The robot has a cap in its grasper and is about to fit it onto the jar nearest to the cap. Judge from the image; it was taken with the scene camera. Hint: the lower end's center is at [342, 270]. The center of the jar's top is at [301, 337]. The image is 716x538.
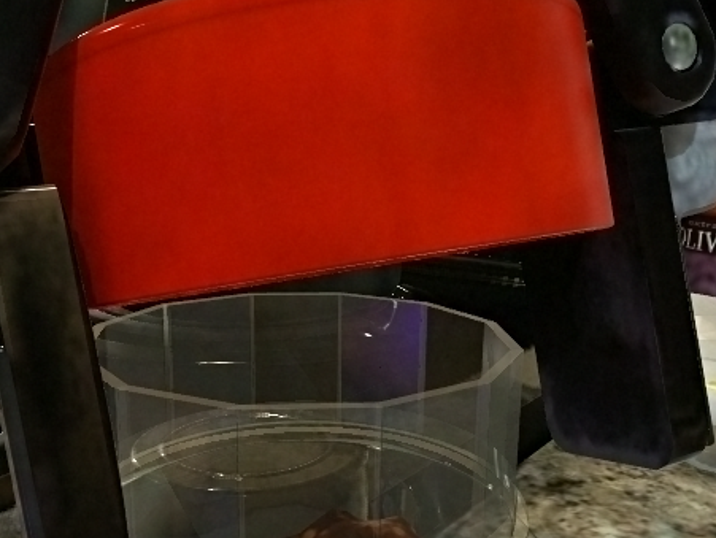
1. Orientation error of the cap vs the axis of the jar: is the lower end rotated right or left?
right
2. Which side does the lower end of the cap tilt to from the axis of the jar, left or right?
right
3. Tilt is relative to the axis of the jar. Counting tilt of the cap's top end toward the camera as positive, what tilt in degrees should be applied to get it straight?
11°
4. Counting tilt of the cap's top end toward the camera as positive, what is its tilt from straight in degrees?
-11°
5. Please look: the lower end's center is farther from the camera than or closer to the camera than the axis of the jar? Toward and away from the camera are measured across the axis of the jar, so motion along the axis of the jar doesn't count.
closer
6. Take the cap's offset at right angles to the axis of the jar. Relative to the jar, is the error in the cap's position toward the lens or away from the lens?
Toward the lens
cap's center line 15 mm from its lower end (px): [320, 128]
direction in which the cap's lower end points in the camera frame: [0.16, 0.99, 0.05]
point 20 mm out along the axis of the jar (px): [301, 160]
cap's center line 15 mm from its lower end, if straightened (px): [344, 125]
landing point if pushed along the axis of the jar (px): [341, 352]
